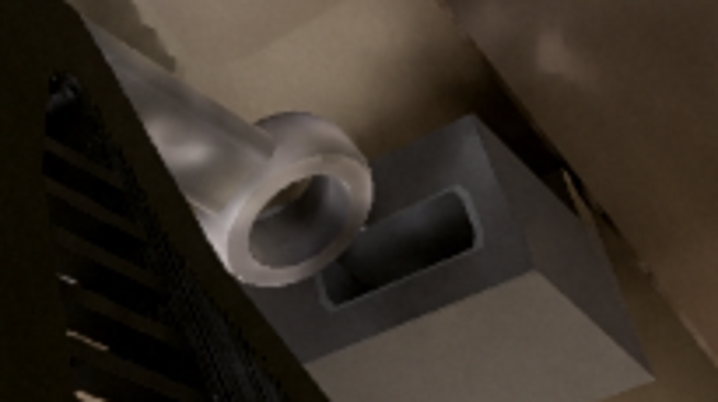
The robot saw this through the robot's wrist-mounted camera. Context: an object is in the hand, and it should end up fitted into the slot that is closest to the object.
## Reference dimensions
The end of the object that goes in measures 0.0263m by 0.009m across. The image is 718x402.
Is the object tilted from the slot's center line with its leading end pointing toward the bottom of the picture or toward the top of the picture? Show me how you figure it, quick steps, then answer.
Leading end at (333, 226)
30 mm back along its center line: (215, 159)
If it were straight, that would be at (220, 133)
The difference has a component of 23.1 px toward the bottom of the picture
At about 7.17 px/mm, that's 23.1 / 7.17 = 3.2 mm
Its tail end leans asin(3.2 / 30) = 6° that way, so its leading end points toward the top of the picture
Answer: up
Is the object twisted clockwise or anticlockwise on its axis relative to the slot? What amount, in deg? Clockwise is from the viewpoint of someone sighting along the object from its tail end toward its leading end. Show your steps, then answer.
Across its leading end, its midline runs from (308, 254) to (359, 198)
Matched to the slot, that would run from (302, 241) to (365, 210)
So it's rolled about 20° anticlockwise
Answer: anticlockwise, 20 deg
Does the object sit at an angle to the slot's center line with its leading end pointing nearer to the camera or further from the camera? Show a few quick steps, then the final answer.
Leading end at (333, 226)
30 mm back along its center line: (215, 159)
If it were straight, that would be at (220, 133)
The difference has a component of 9.5 px nearer to the camera
At about 5.37 px/mm, that's 9.5 / 5.37 = 1.8 mm
Its tail end leans asin(1.8 / 30) = 3° that way, so its leading end points further from the camera
Answer: further
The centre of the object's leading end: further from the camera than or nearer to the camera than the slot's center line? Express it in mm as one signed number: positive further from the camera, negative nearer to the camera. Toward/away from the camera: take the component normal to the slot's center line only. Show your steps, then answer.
Leading end at (333, 226), slot at (393, 248)
Gap along the axis ≈ 15.5 mm
Pushed straight in, it lands at (386, 268)
Its miss has a component of 4.8 px nearer to the camera
Scale that way ≈ 5.81 px/mm
Offset = 4.8 / 5.81 = 0.8 mm
Answer: -0.8
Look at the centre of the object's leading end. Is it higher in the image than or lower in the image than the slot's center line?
lower
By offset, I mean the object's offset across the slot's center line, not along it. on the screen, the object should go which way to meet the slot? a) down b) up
b
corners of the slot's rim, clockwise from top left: (315, 251), (458, 187), (479, 245), (329, 309)
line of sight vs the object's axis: 36 deg
